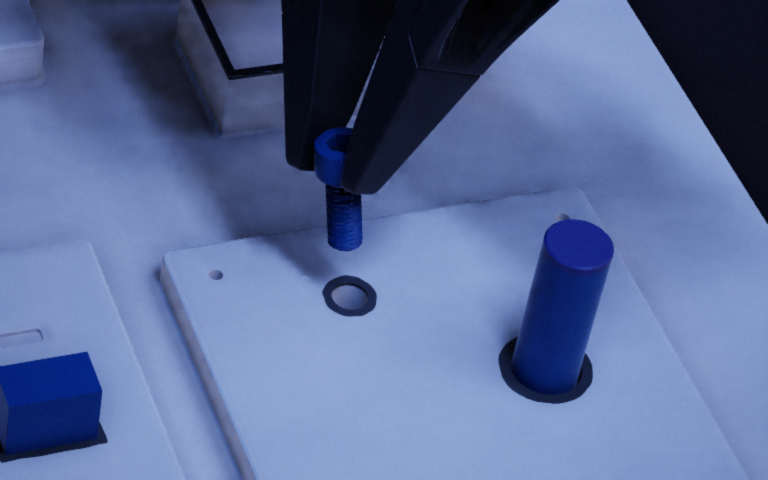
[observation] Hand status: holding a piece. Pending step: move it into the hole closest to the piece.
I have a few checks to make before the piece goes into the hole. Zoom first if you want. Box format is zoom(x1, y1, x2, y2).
zoom(240, 120, 480, 360)
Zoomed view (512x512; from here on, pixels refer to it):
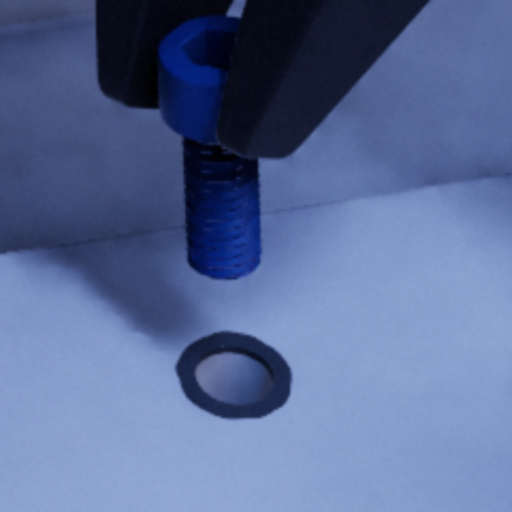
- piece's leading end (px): [224, 259]
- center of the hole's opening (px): [234, 375]
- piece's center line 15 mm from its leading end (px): [220, 149]
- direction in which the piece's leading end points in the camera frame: [0.02, 0.79, 0.62]
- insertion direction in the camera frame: [-0.14, 0.70, 0.70]
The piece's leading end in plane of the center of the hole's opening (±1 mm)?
no
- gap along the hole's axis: 18 mm
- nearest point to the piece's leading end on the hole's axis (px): [256, 262]
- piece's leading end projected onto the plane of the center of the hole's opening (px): [203, 373]
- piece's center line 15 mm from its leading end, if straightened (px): [243, 160]
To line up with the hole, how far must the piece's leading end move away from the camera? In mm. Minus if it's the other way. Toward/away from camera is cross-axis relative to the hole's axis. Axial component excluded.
1
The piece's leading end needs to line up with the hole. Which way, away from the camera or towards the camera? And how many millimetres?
1 mm away
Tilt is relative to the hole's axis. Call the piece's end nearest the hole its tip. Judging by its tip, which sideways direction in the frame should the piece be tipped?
Left
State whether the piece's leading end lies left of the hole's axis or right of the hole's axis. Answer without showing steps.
left
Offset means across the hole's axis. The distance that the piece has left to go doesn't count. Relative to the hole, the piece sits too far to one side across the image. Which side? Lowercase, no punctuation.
left
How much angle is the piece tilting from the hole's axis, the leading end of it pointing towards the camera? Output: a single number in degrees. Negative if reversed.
5
